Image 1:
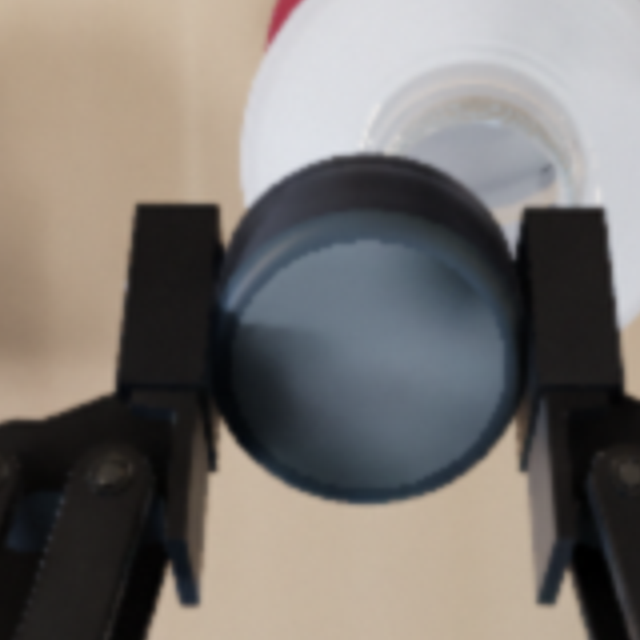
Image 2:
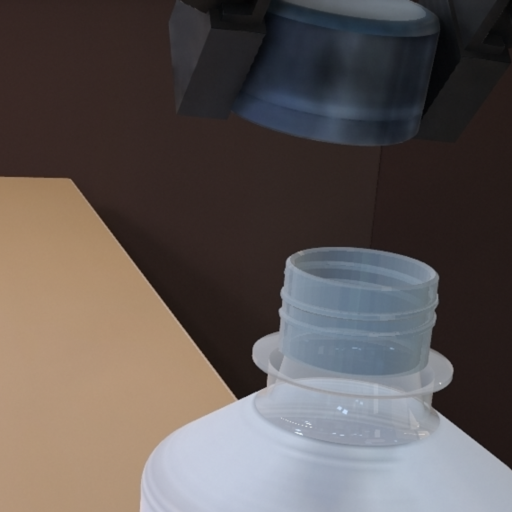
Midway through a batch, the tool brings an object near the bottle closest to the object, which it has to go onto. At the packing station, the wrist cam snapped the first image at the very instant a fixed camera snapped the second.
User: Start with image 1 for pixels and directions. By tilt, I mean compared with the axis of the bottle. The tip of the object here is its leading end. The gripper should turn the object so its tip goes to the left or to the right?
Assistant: So the tip goes to the right.

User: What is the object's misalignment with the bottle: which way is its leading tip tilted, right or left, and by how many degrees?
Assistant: Left, 3 degrees

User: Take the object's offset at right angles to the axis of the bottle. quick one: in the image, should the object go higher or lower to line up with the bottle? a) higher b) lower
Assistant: a

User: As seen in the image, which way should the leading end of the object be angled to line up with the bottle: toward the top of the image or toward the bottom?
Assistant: bottom

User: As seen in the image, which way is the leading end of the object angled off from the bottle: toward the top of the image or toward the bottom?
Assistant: top
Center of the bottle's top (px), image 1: x=474, y=214
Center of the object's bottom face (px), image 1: x=368, y=292
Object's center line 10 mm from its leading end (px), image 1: x=368, y=333
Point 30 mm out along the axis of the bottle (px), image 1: x=478, y=278
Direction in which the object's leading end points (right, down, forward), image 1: [-0.02, -0.31, 0.95]
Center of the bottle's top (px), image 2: x=362, y=266
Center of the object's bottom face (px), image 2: x=317, y=113
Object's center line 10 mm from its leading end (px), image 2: x=330, y=49
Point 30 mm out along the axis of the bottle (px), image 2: x=383, y=80
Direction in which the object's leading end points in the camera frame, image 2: [-0.15, 0.91, 0.40]
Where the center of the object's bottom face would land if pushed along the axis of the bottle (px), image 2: x=301, y=270
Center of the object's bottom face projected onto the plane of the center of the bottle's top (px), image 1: x=379, y=237

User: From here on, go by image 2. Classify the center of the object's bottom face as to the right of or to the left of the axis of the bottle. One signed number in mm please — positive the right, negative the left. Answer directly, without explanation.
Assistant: -9.5
